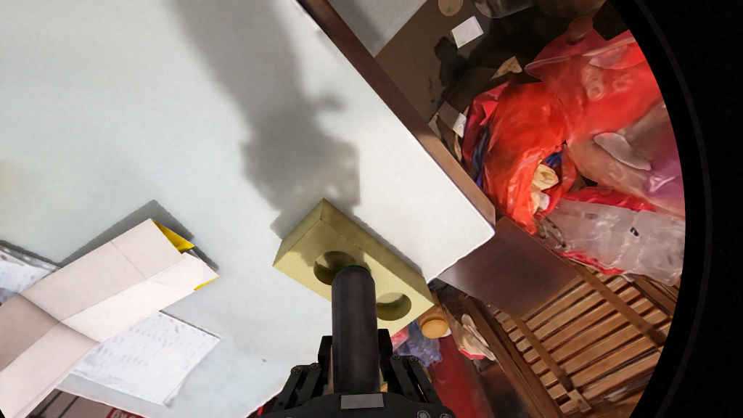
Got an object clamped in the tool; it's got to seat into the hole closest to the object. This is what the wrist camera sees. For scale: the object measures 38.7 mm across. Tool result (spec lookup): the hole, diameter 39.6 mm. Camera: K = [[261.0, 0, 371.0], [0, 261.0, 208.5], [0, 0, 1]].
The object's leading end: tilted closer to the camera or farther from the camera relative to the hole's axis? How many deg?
Farther, 1°

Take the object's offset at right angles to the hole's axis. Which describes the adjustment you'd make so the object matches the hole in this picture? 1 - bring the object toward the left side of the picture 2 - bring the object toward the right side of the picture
1

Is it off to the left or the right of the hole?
right

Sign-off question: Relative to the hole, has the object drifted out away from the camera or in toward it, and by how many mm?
Out away from the camera, 12 mm

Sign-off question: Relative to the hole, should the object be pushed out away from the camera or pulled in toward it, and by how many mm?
In toward the camera, 12 mm

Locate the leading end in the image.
[353, 280]

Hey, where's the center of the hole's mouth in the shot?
[335, 269]

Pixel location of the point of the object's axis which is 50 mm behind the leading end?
[354, 325]

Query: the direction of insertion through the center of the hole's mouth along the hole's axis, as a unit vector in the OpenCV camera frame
[-0.09, -0.45, 0.89]

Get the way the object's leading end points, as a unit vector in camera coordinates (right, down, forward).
[-0.09, -0.43, 0.90]

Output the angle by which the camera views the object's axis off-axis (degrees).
41°

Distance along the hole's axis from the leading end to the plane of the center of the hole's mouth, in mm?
1 mm

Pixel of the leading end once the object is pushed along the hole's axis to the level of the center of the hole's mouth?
[353, 279]
